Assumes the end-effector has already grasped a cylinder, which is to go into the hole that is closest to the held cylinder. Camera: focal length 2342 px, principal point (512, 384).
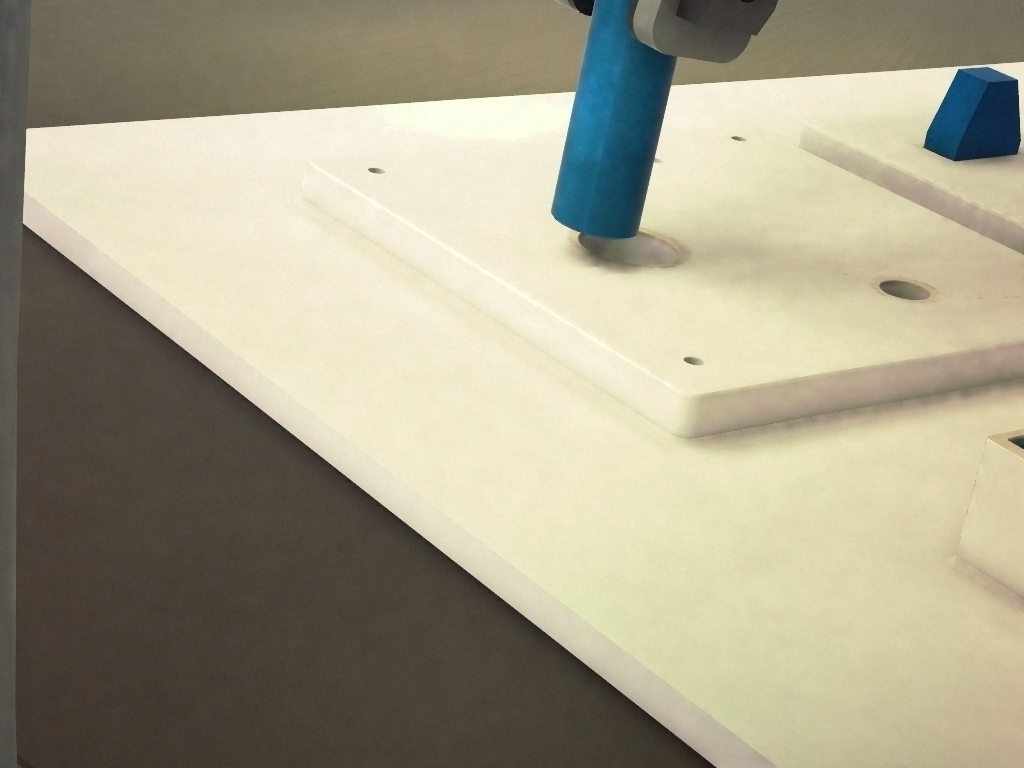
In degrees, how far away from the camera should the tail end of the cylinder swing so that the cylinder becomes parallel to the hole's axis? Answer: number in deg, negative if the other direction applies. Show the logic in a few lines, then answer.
If it were straight, the cylinder would be seen about 71° from end-on
It's seen about 75° from end-on
Its tail end leans 75 - 71 = 4° away from the camera, so its bottom points towards the camera
Answer: -4

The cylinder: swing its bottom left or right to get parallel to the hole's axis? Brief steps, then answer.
Bottom at (593, 225)
30 mm back along its center line: (631, 56)
If it were straight, that would be at (622, 56)
The difference has a component of 8.5 px right
At about 6.0 px/mm, that's 8.5 / 6.0 = 1.4 mm
Its tail end leans asin(1.4 / 30) = 3° that way, so its bottom points left
Answer: right

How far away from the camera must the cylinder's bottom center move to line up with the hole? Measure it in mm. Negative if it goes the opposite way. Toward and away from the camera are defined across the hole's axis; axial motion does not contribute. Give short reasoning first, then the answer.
Bottom at (593, 225), hole at (628, 245)
Gap along the axis ≈ 5.7 mm
Pushed straight in, it lands at (588, 256)
Its miss has a component of 18.2 px towards the camera
Scale that way ≈ 1.9 px/mm
Offset = 18.2 / 1.9 = 9.6 mm
Answer: 9.6

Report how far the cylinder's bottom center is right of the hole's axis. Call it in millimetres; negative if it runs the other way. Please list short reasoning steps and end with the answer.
Bottom at (593, 225), hole at (628, 245)
Gap along the axis ≈ 5.7 mm
Pushed straight in, it lands at (588, 256)
Its miss has a component of 38.3 px left
Scale that way ≈ 5.75 px/mm
Offset = 38.3 / 5.75 = 6.7 mm
Answer: -6.7

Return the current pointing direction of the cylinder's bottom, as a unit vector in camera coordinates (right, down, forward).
[-0.20, 0.92, 0.33]
